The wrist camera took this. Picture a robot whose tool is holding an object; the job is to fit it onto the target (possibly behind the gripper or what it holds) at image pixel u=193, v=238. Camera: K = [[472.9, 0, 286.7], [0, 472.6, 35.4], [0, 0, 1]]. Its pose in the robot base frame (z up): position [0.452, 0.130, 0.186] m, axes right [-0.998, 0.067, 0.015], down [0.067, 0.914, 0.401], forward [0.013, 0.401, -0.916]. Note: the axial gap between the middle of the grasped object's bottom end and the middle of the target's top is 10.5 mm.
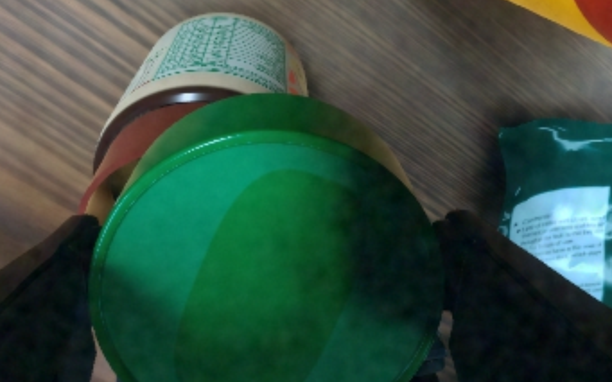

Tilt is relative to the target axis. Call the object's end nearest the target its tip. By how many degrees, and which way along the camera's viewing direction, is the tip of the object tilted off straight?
13° away from the camera

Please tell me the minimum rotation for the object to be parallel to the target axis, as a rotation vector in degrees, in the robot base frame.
[-13, 2, 0]

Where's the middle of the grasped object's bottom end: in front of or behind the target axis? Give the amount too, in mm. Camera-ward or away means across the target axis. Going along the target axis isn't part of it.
14.7 mm in front

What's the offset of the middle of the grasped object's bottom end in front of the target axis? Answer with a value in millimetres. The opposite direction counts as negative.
14.7

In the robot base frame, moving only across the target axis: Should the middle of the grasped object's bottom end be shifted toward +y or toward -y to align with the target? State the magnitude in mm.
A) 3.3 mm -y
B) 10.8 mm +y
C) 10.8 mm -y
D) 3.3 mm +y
B

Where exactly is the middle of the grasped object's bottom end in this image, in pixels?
x=269, y=234

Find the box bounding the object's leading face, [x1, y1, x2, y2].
[119, 92, 415, 360]

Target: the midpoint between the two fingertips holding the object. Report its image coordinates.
x=270, y=239

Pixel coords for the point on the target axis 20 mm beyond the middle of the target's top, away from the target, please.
x=178, y=310

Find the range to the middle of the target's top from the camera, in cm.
13.4 cm

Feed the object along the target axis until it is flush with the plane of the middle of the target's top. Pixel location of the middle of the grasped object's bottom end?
x=270, y=200

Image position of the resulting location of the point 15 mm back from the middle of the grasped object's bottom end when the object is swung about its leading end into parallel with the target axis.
x=267, y=293

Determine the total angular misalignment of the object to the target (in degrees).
13
